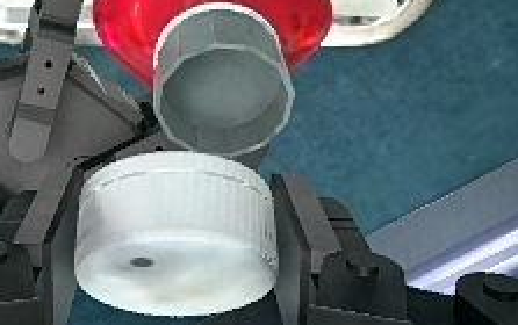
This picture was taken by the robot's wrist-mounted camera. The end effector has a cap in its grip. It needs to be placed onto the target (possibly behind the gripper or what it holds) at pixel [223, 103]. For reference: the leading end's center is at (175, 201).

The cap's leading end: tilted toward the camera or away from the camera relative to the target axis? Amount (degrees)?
19° toward
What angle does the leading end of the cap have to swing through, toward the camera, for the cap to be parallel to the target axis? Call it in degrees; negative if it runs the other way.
-19
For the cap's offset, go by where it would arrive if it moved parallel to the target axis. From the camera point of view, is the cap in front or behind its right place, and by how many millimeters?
Behind, 2 mm
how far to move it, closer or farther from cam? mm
closer, 2 mm
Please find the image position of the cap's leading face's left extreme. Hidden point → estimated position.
(80, 203)
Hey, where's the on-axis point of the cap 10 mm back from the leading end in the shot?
(175, 245)
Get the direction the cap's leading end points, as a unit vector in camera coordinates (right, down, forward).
[0.02, -0.76, 0.65]
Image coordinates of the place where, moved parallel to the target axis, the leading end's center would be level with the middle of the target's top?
(173, 111)
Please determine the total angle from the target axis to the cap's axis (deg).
19
